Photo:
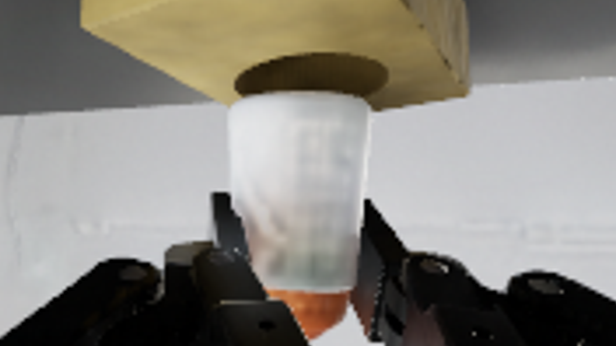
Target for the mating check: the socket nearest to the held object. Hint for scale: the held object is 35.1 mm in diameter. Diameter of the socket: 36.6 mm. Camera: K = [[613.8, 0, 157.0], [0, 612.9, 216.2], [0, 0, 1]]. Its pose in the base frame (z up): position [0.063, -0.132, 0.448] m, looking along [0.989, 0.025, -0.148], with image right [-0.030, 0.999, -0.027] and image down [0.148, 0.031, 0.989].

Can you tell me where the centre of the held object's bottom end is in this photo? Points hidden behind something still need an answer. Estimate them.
(299, 103)
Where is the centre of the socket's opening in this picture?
(309, 83)
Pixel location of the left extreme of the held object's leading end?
(231, 103)
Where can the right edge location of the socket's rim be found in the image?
(389, 78)
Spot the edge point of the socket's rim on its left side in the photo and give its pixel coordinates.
(234, 87)
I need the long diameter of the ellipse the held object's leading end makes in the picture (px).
139 px
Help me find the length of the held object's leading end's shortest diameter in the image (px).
26 px
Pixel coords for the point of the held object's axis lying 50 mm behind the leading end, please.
(291, 300)
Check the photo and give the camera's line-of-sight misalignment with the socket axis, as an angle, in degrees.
69°
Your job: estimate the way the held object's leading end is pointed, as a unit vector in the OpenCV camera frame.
[0.04, -1.00, 0.00]
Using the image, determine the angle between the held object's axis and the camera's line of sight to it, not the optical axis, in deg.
79°
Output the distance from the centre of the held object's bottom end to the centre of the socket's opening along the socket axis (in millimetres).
2.8 mm
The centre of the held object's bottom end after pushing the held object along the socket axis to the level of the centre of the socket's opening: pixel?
(299, 92)
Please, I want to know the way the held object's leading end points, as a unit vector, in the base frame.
[-0.15, 0.01, -0.99]
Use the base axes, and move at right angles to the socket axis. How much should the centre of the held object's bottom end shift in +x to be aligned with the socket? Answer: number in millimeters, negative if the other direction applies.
-6.3
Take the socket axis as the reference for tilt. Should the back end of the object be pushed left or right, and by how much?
Right, 3°
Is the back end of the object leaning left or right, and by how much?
Left, 3°
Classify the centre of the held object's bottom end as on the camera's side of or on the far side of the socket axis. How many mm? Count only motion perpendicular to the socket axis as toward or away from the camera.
Unclear from this view: somewhere between 1.0 mm to the camera's side and 9.0 mm to the far side. I'd look again from closer, or from another side.
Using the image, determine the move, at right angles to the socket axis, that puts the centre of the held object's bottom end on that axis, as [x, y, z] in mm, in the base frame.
[-6.3, 0.9, 0.0]
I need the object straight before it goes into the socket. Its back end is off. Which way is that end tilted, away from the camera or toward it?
Away from the camera.
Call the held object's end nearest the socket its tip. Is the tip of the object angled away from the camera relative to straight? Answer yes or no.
no
